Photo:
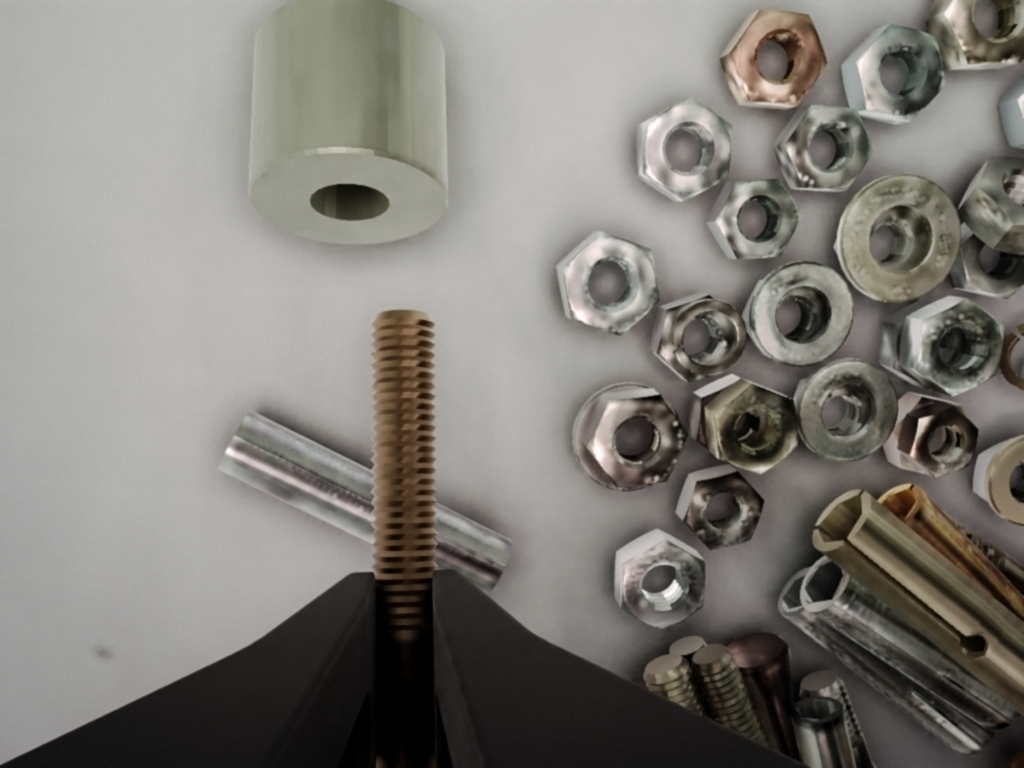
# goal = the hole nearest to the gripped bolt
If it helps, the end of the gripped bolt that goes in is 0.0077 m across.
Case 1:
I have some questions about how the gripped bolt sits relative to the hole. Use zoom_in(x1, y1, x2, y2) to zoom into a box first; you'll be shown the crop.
zoom_in(140, 100, 660, 620)
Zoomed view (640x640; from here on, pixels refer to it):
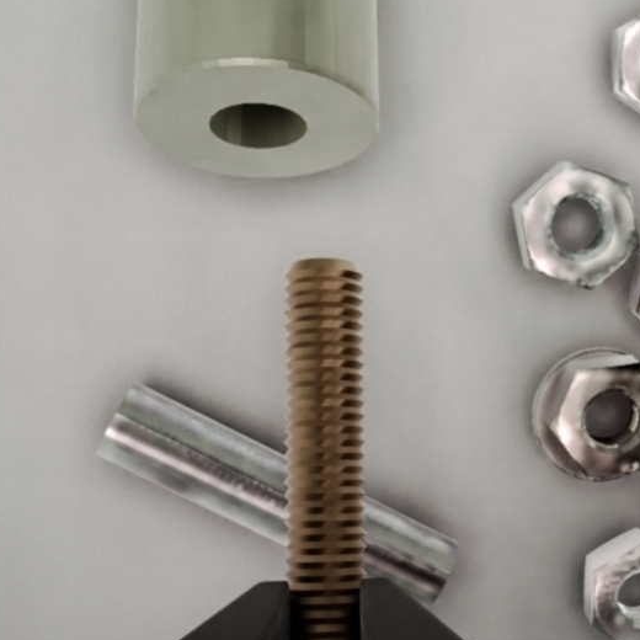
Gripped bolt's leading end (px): (323, 265)
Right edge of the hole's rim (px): (307, 127)
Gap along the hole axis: 16.7 mm
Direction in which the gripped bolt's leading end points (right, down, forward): [-0.03, -0.99, 0.15]
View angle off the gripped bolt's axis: 77°
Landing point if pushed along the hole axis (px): (322, 112)
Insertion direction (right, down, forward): [-0.04, -0.96, 0.29]
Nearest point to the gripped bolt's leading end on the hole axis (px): (257, 276)
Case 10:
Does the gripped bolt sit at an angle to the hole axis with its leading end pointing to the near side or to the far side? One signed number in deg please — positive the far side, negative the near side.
-8
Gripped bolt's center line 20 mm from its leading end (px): (325, 468)
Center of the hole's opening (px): (258, 126)
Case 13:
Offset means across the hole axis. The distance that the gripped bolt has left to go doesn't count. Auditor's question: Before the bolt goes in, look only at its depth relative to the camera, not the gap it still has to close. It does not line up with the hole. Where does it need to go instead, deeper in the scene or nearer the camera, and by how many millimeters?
Deeper in the scene, 3.4 mm
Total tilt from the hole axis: 8°
